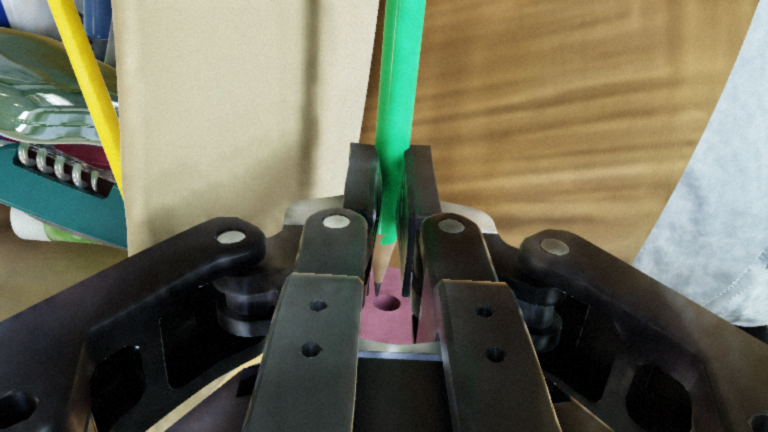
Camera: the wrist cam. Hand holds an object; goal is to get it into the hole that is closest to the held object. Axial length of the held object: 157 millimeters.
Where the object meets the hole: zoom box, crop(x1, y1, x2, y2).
crop(320, 200, 440, 320)
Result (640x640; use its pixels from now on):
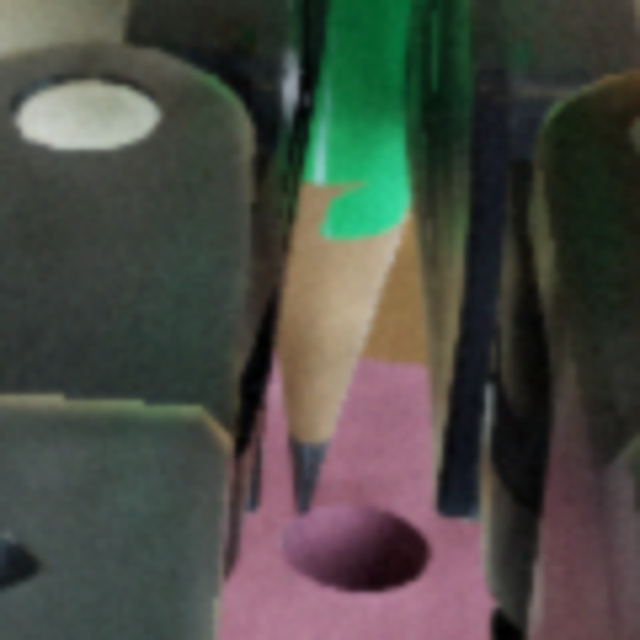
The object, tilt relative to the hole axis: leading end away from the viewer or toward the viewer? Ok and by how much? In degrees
away, 5.8°
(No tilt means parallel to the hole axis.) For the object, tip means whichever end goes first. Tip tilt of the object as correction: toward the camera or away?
As correction, the tip should be tilted 5.8° toward the camera.
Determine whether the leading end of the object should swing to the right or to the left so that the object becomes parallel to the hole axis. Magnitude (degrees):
right, 0.6°
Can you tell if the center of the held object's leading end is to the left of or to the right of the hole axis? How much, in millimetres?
left, 3.1 mm
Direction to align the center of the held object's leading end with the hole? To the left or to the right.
right
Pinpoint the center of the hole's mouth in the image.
[355, 547]
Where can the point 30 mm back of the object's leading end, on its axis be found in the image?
[345, 56]
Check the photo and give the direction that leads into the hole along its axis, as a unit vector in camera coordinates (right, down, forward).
[-0.07, 0.89, 0.45]
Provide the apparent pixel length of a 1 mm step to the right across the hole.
18.0
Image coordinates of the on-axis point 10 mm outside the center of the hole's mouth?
[368, 395]
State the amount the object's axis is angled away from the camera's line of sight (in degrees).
49.7°
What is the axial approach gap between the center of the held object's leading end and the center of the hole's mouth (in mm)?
2.0 mm
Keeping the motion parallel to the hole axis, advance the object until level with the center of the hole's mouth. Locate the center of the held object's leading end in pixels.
[299, 543]
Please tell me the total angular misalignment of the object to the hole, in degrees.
5.8°
